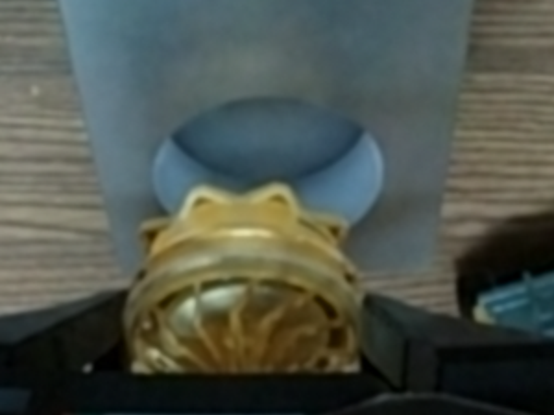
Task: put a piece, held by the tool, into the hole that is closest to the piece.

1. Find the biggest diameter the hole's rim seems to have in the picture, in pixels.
228 px
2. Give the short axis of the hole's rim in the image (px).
154 px
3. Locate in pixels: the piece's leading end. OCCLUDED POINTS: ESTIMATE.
[245, 261]
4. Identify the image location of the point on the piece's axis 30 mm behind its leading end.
[244, 368]
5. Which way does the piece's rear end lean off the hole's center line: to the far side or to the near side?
near side
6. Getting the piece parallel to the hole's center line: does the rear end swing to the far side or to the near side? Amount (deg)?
far side, 5.2°
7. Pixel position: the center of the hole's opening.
[268, 180]
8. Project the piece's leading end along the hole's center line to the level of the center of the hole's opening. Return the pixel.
[245, 207]
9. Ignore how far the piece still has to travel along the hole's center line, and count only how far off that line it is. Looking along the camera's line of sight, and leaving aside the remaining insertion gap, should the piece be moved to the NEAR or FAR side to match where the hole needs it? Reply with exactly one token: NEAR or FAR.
NEAR
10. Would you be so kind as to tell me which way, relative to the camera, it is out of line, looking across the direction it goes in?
Away from the camera
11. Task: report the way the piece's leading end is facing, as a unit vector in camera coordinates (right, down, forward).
[-0.01, -0.60, 0.80]
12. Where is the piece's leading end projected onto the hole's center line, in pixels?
[269, 234]
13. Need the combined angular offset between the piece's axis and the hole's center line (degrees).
5.2°
